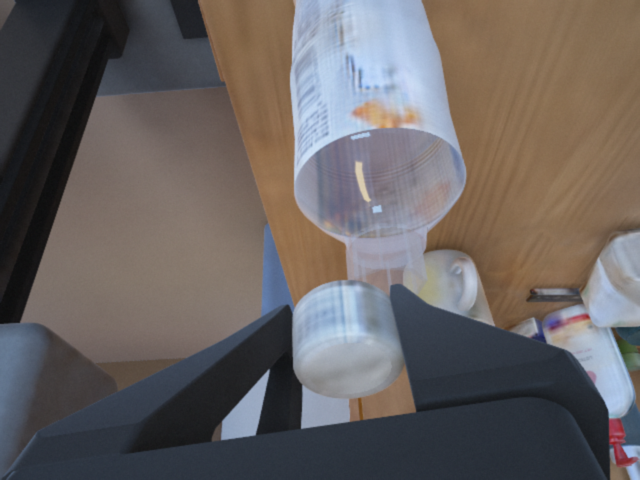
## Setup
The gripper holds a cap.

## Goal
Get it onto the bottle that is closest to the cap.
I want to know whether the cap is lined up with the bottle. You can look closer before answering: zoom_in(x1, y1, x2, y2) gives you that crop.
zoom_in(250, 150, 580, 480)
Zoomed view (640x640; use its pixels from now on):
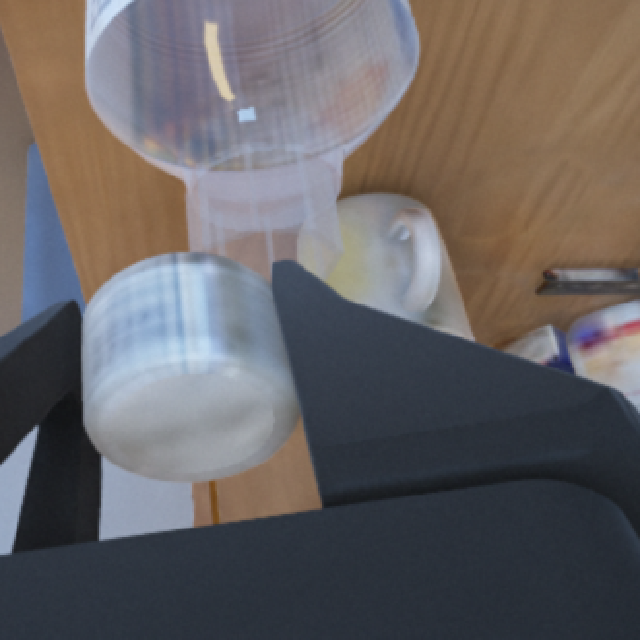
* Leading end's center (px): [182, 315]
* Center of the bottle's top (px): [266, 264]
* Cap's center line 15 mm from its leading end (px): [190, 399]
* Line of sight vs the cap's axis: 48°
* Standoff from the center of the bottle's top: 10.6 mm
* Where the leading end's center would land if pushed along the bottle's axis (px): [178, 252]
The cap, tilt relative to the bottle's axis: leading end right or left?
Left
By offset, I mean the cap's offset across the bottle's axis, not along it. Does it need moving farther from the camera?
Yes.
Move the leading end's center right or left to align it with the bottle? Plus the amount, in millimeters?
Right, 13.4 mm
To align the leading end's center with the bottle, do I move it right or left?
Right
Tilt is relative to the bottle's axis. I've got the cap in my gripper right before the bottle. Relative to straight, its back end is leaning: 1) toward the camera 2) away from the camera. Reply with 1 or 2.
1
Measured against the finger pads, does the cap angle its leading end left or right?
Left
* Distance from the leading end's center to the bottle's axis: 14.8 mm
